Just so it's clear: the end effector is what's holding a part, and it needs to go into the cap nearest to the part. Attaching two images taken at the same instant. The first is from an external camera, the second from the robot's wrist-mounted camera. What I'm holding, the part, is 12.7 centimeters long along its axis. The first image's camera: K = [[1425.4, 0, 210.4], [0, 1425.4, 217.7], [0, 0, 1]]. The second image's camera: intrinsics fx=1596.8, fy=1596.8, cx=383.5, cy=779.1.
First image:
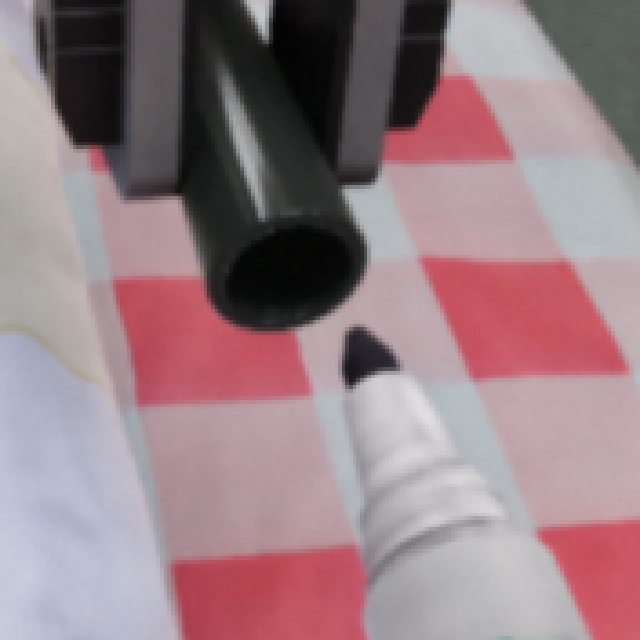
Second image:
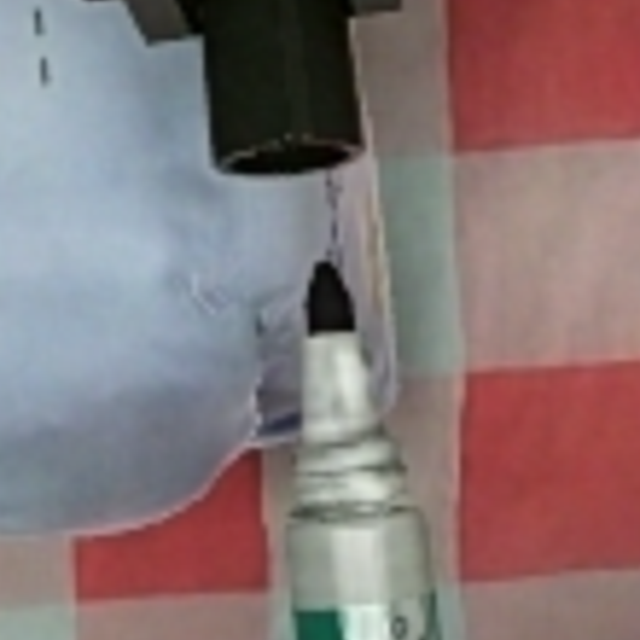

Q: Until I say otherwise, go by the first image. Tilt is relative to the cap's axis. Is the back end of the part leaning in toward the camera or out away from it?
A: away
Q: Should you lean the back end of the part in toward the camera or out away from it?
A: toward
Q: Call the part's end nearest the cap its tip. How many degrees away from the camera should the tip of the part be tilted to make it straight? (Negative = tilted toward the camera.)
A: 2°
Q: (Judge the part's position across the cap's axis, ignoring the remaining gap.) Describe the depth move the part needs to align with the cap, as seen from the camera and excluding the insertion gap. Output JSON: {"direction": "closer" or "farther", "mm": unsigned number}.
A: {"direction": "farther", "mm": 2}
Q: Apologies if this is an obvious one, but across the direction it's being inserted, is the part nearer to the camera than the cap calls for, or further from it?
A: nearer
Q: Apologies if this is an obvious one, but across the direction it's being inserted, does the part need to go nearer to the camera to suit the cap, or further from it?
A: further
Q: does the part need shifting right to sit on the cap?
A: no
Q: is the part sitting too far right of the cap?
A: yes
